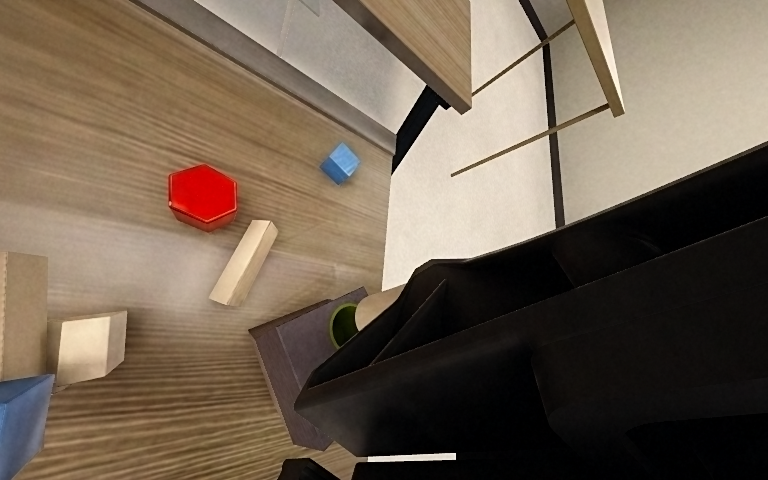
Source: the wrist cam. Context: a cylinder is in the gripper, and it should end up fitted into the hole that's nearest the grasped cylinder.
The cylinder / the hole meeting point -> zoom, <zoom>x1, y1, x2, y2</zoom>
<zoom>320, 270, 420, 370</zoom>
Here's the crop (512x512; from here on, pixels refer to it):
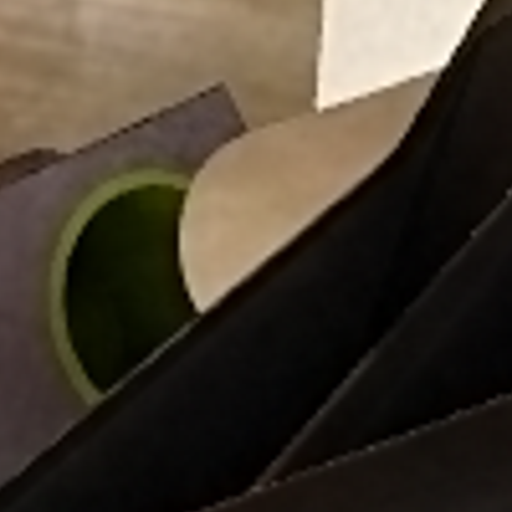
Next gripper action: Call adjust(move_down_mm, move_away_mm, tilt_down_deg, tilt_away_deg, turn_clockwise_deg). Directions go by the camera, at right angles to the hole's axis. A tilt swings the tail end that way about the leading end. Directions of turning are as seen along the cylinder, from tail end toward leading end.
adjust(1.6, -3.8, -6, 10, 0)
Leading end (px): (274, 240)
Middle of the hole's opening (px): (166, 298)
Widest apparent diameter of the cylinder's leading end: 229 px
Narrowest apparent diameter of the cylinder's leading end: 187 px
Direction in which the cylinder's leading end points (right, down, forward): [-0.55, 0.36, 0.75]
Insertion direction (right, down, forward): [-0.64, 0.46, 0.61]
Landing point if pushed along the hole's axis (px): (182, 279)
